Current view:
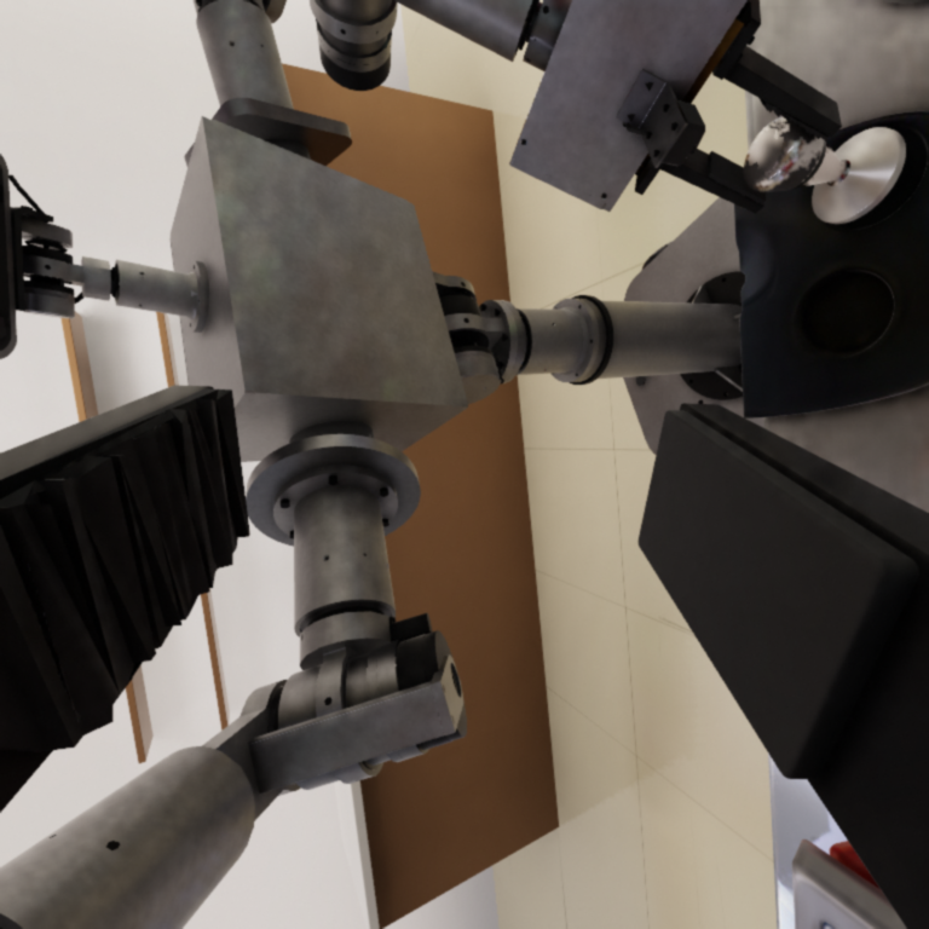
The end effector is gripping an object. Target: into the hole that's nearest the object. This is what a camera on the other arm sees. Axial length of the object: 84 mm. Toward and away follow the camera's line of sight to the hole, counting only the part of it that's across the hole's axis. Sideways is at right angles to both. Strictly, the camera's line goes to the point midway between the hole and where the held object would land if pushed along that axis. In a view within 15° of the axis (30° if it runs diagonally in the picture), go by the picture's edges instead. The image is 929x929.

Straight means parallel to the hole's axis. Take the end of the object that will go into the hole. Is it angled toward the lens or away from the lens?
Toward the lens
